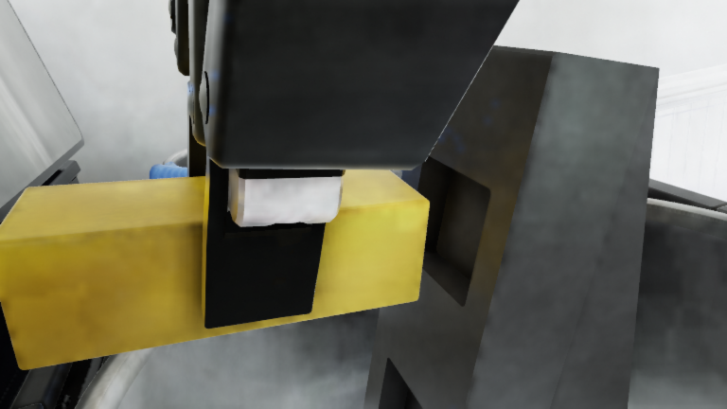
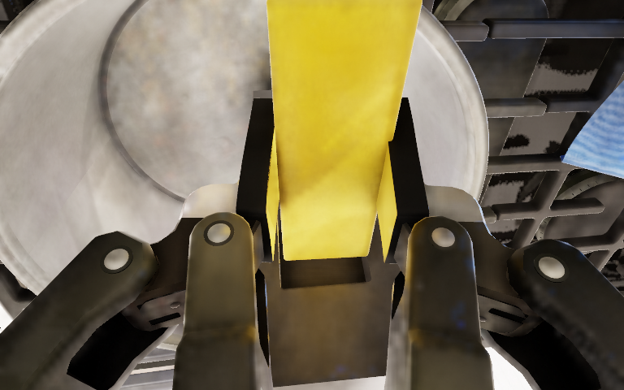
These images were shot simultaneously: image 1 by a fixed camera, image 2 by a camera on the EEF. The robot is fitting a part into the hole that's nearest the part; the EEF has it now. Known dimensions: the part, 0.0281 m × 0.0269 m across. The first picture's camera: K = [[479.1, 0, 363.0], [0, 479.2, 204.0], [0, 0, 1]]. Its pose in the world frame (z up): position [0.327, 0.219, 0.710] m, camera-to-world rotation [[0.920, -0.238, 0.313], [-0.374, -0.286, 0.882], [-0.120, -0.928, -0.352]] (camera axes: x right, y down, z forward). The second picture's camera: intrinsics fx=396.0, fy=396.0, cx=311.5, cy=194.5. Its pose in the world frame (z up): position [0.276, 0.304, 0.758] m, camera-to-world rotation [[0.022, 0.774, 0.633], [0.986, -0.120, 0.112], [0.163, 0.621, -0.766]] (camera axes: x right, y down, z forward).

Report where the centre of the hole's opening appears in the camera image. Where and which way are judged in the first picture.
(442, 225)

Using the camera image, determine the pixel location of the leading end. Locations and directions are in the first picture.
(400, 228)

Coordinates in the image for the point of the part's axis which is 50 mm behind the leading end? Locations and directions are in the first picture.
(195, 252)

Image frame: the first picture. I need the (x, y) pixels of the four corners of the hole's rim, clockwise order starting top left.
(423, 153), (491, 190), (464, 309), (406, 252)

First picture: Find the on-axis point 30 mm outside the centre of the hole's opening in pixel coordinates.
(337, 228)

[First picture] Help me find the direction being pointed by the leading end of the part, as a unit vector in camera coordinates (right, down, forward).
[0.93, -0.09, 0.35]

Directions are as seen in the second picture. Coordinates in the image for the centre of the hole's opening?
(321, 246)

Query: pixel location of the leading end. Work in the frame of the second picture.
(322, 227)

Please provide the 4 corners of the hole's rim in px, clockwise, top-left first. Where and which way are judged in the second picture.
(276, 214), (357, 209), (372, 281), (280, 289)

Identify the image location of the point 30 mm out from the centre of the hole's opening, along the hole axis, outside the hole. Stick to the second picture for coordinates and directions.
(325, 199)

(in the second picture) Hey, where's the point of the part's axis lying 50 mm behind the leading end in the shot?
(329, 108)

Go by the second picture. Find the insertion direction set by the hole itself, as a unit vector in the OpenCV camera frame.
[-0.02, 0.60, 0.80]

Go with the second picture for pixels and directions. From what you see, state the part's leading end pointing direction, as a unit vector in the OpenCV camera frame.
[-0.02, 0.67, 0.74]

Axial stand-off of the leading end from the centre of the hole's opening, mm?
12.6 mm

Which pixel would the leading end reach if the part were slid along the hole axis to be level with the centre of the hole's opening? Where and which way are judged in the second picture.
(321, 245)

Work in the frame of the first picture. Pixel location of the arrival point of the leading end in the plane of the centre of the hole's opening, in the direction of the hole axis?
(442, 227)

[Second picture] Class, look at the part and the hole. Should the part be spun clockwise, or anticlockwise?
anticlockwise

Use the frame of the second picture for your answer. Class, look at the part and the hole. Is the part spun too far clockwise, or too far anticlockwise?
clockwise

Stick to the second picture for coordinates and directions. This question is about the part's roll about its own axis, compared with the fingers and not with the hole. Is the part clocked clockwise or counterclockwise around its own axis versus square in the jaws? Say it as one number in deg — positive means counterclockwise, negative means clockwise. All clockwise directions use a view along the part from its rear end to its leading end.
6

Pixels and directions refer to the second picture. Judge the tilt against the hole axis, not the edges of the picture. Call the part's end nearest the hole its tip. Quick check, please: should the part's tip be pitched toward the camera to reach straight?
No

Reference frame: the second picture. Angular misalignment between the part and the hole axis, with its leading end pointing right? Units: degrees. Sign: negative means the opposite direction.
1

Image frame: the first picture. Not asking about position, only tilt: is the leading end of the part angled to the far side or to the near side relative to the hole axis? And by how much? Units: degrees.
Near side, 3°

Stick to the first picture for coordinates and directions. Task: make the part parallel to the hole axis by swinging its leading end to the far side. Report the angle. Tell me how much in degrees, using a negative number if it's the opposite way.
3
